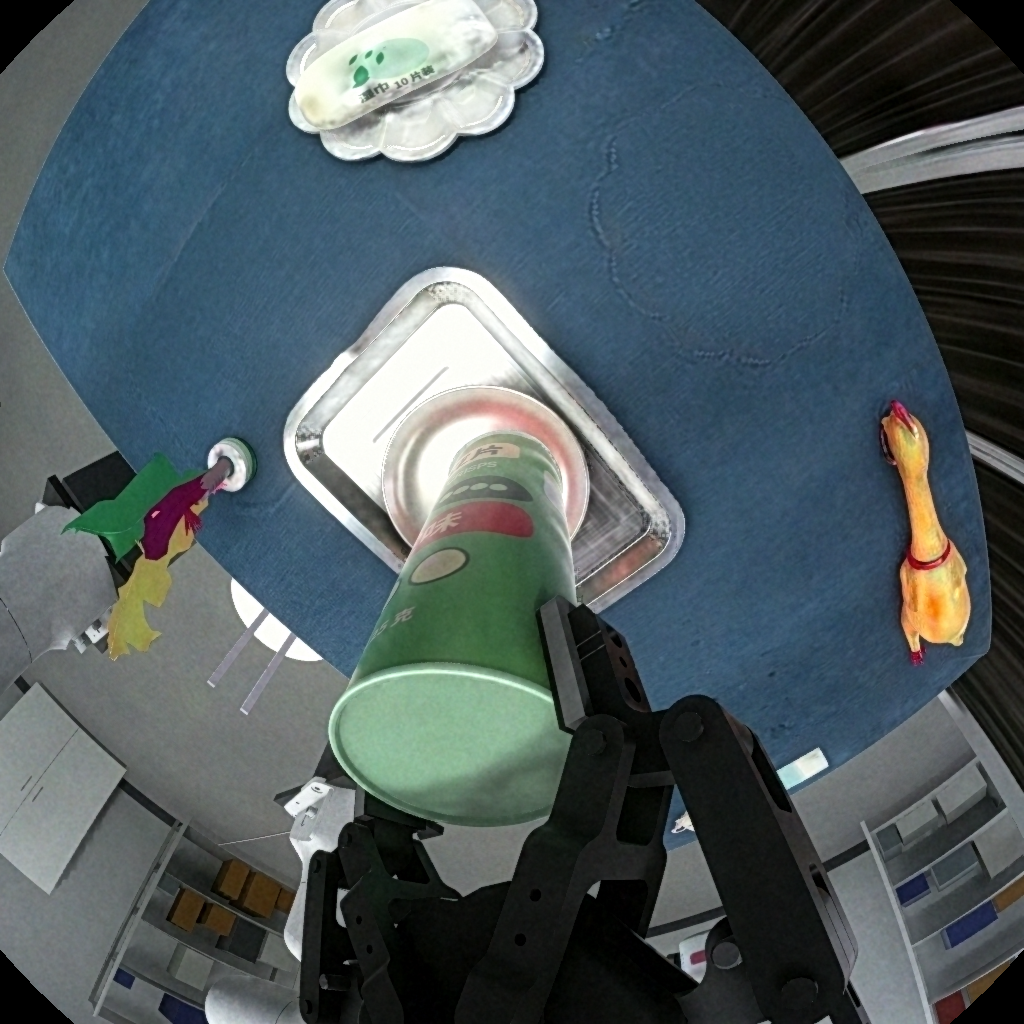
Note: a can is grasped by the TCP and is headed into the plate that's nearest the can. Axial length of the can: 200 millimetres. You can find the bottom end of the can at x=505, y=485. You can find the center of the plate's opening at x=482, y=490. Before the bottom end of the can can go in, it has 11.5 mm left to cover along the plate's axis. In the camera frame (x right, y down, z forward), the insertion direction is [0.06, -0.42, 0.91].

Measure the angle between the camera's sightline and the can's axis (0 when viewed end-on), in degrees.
21

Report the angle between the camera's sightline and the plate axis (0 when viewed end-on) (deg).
23

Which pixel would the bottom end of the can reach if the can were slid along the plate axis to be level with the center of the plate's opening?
x=506, y=478

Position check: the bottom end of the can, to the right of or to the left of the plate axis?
right

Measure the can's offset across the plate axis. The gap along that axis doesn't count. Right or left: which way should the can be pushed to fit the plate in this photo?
It should be pushed to the left.

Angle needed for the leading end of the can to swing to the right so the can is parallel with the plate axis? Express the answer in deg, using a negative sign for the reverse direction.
+1

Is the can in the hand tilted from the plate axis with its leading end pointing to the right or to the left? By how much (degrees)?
1° left

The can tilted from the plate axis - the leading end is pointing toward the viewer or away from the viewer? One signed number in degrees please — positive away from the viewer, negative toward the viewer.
+1

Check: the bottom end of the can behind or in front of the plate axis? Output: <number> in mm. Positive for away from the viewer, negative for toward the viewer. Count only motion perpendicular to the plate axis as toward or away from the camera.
-13

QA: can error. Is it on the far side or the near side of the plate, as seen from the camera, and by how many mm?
Near side, 13 mm
